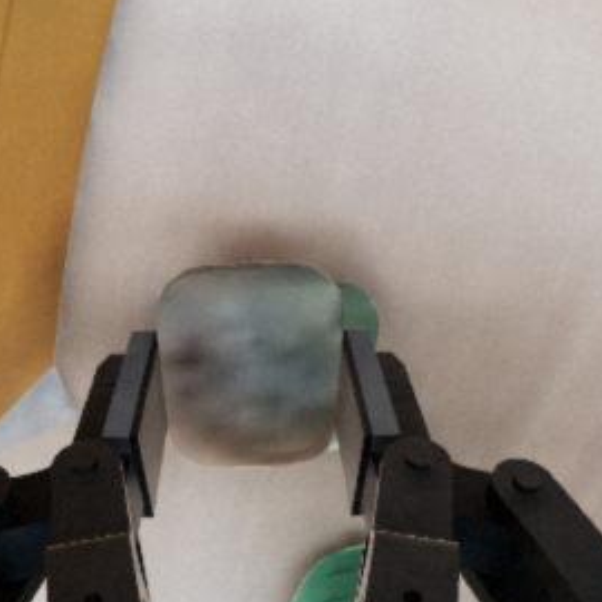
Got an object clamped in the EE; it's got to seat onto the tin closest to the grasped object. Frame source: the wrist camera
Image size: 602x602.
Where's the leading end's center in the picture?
(249, 370)
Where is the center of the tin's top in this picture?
(303, 379)
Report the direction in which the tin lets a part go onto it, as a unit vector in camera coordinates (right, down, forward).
[-0.04, -0.62, 0.79]
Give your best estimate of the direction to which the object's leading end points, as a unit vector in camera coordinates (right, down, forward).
[-0.03, -0.61, 0.79]
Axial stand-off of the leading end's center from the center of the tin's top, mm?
21 mm
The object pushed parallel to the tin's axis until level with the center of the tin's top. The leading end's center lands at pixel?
(248, 324)
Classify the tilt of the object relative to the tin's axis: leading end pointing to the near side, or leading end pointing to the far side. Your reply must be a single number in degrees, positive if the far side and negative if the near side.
0
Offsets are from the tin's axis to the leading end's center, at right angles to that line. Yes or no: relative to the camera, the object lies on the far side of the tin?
No
